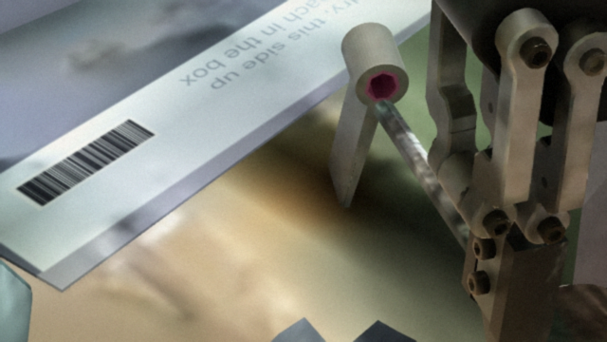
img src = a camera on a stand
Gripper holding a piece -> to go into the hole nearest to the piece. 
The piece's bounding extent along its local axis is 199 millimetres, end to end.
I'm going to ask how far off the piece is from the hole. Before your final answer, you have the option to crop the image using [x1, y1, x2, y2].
[320, 20, 480, 180]
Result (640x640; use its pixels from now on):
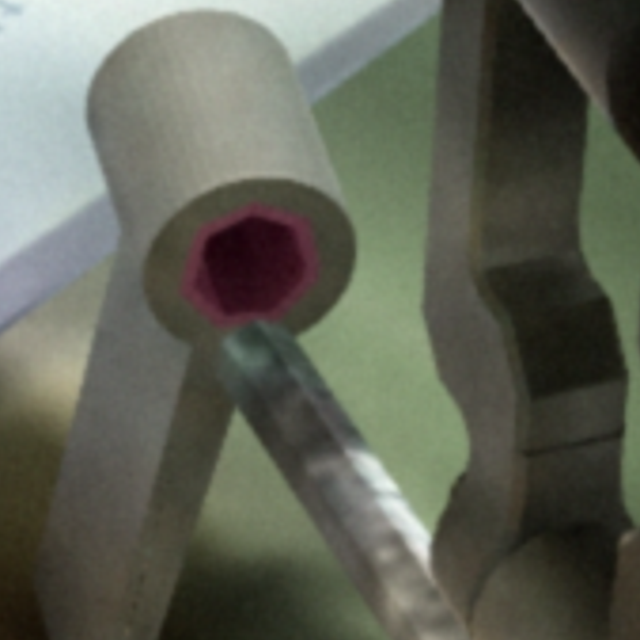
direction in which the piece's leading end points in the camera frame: [-0.32, -0.62, 0.72]
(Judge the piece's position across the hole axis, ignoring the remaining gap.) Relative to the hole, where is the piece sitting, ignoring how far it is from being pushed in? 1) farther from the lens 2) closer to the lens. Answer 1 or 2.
1
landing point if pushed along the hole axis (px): [239, 312]
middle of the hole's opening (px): [249, 266]
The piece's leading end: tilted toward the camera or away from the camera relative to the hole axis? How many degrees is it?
toward, 3°
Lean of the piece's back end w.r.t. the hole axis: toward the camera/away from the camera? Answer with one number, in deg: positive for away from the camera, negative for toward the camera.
3
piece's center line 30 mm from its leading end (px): [402, 605]
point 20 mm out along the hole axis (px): [308, 432]
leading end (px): [253, 353]
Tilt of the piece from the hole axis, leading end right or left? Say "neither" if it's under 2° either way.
left
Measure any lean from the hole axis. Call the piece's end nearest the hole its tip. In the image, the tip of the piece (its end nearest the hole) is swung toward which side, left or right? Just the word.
left
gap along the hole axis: 0.0050 m
